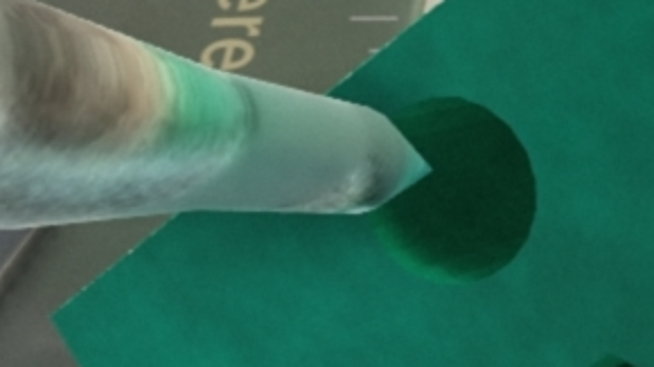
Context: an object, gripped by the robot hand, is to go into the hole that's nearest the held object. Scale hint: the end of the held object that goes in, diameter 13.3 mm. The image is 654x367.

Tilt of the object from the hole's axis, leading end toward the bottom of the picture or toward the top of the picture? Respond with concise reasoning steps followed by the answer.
Leading end at (432, 170)
30 mm back along its center line: (164, 134)
If it were straight, that would be at (231, 218)
The difference has a component of 98.7 px toward the top of the picture
At about 14.74 px/mm, that's 98.7 / 14.74 = 6.7 mm
Its tail end leans asin(6.7 / 30) = 13° that way, so its leading end points toward the bottom of the picture
Final answer: down

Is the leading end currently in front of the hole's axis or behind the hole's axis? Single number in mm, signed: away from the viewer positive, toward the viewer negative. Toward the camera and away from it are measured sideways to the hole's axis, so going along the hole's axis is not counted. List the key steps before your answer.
Leading end at (432, 170), hole at (447, 190)
Gap along the axis ≈ 2.9 mm
Pushed straight in, it lands at (449, 166)
Its miss has a component of 8.6 px toward the viewer
Scale that way ≈ 11.66 px/mm
Offset = 8.6 / 11.66 = 0.7 mm
Final answer: -0.7

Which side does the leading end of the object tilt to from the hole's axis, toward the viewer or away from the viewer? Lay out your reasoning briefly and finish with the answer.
Leading end at (432, 170)
30 mm back along its center line: (164, 134)
If it were straight, that would be at (231, 218)
The difference has a component of 51.8 px away from the viewer
At about 12.48 px/mm, that's 51.8 / 12.48 = 4.2 mm
Its tail end leans asin(4.2 / 30) = 8° that way, so its leading end points toward the viewer
Final answer: toward
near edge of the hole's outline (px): (533, 169)
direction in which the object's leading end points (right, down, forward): [0.75, 0.12, 0.65]
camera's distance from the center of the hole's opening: 19.2 cm
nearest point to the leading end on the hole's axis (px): (430, 194)
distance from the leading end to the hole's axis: 1.9 mm
